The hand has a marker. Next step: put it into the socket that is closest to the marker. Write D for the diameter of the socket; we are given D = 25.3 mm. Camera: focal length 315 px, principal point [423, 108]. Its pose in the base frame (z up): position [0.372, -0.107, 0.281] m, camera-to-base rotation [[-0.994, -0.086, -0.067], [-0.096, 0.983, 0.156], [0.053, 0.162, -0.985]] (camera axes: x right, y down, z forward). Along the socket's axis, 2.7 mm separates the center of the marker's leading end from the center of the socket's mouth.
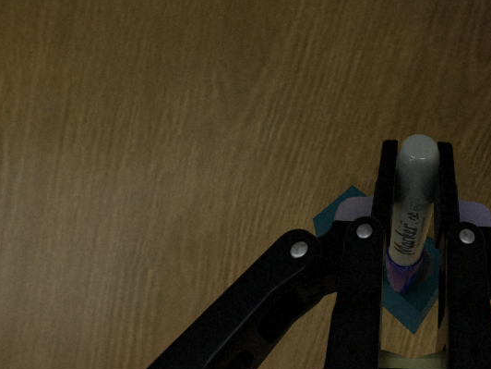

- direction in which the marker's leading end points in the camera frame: [-0.10, 0.75, 0.65]
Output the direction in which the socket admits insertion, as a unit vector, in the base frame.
[0.00, 0.86, -0.50]
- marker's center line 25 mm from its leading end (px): [403, 263]
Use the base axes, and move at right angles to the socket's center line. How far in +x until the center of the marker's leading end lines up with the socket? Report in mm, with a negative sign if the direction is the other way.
-7.1
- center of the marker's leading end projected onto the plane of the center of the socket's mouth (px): [400, 281]
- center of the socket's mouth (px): [411, 262]
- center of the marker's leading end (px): [400, 279]
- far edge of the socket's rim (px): [414, 244]
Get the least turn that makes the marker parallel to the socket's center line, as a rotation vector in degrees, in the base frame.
[2, 0, 0]
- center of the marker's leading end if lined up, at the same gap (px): [412, 260]
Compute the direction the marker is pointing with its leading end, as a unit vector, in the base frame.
[-0.01, 0.85, -0.53]
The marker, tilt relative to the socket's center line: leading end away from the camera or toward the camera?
away
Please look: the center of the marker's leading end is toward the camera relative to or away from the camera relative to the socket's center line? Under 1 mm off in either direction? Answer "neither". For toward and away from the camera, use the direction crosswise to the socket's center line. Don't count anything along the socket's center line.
toward
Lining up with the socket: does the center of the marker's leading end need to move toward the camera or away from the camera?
away
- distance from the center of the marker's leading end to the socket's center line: 14.6 mm
